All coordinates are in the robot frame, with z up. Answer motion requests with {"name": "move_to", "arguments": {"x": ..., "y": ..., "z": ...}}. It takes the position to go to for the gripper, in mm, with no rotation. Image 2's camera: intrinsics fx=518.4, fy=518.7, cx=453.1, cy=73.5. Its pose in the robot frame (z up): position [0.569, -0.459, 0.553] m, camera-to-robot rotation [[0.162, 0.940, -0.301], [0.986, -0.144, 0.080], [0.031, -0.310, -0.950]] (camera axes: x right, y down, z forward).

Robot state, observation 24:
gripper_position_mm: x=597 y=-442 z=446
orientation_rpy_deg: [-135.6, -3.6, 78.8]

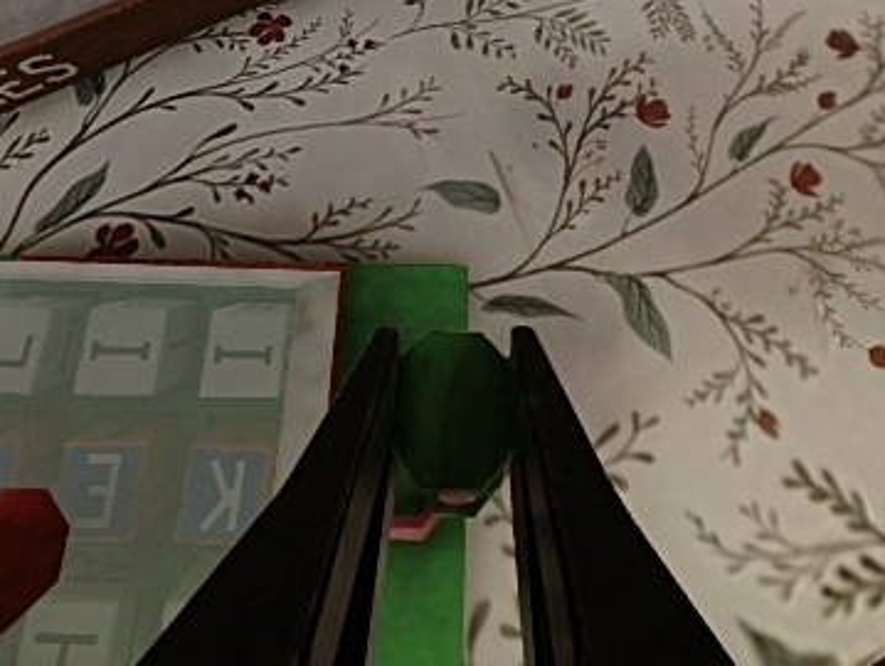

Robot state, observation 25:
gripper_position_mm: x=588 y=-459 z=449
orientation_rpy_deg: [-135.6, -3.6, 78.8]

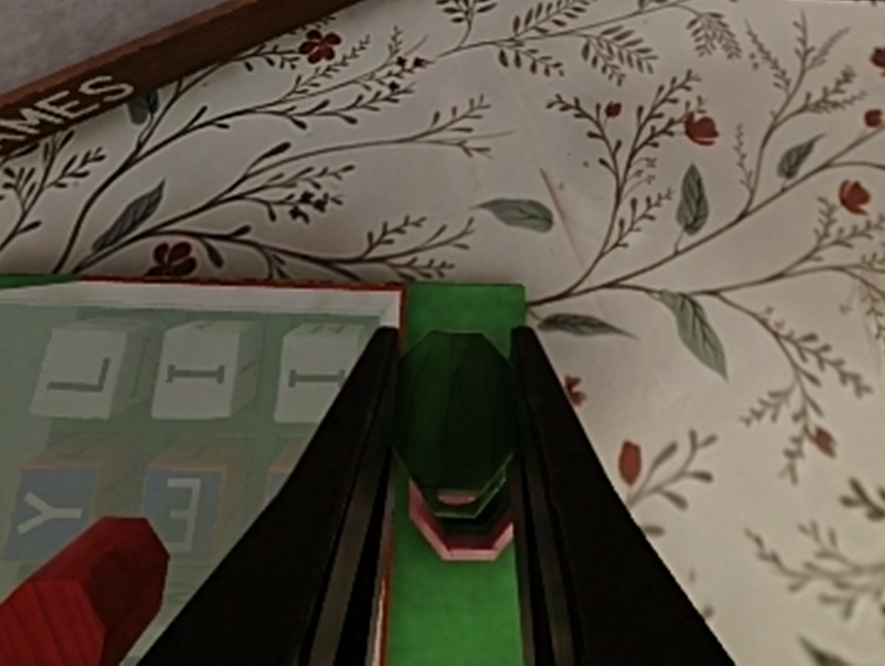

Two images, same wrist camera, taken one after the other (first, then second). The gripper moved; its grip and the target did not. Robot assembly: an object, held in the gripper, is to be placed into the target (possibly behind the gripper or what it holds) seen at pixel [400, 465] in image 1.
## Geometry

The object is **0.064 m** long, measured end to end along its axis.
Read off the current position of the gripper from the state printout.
x=588 y=-459 z=449
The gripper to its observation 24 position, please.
{"name": "move_to", "arguments": {"x": 597, "y": -442, "z": 446}}
